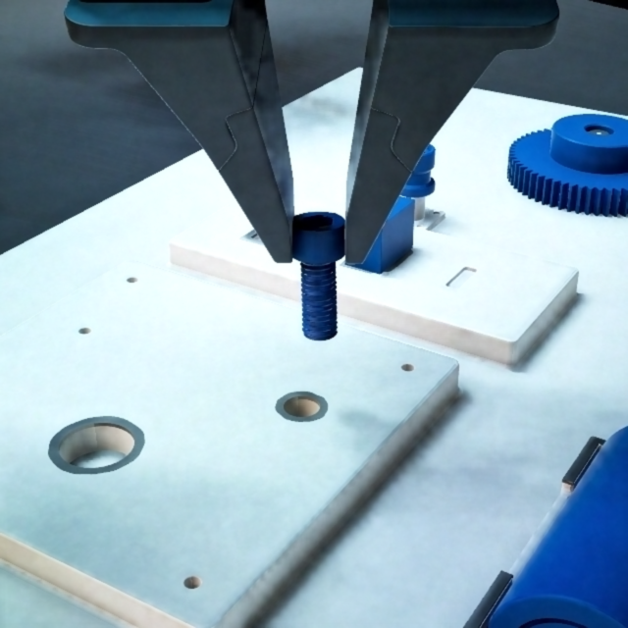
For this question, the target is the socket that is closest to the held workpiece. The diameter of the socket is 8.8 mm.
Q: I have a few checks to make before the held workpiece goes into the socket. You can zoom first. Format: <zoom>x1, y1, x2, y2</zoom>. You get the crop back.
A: <zoom>210, 170, 510, 470</zoom>
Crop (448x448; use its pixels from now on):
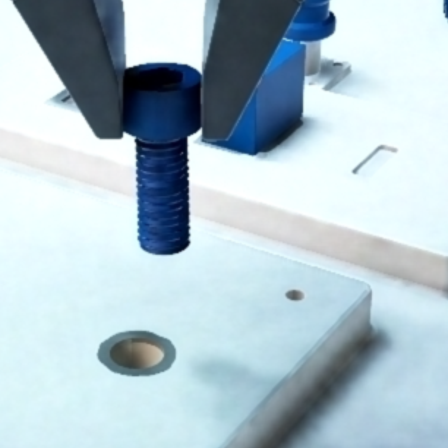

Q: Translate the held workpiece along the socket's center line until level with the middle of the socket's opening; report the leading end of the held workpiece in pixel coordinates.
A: (163, 342)

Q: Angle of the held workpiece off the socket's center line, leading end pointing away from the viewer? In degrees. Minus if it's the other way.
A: -5

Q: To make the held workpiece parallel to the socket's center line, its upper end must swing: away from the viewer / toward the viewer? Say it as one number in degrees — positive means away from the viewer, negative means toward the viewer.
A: -5

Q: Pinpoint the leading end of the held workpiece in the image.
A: (163, 243)

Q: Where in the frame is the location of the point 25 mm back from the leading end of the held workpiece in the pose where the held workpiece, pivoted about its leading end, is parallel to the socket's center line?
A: (164, 100)

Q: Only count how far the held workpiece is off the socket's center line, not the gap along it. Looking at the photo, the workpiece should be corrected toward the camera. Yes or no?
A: Yes

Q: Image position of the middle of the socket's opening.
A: (136, 353)

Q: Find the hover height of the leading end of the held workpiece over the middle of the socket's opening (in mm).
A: 18.8 mm

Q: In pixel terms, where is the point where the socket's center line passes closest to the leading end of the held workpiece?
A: (136, 253)

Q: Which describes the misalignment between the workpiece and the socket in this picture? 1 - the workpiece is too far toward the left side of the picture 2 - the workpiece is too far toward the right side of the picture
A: 2

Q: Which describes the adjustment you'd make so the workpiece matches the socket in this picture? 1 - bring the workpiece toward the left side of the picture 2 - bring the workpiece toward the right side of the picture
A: 1

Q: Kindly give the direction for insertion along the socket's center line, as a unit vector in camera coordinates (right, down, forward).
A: [0.00, 0.87, 0.50]

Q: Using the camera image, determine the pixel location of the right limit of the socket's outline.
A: (164, 353)

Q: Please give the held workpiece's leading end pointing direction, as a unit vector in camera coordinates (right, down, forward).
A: [0.02, 0.90, 0.43]

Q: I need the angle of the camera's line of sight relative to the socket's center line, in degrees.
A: 55°
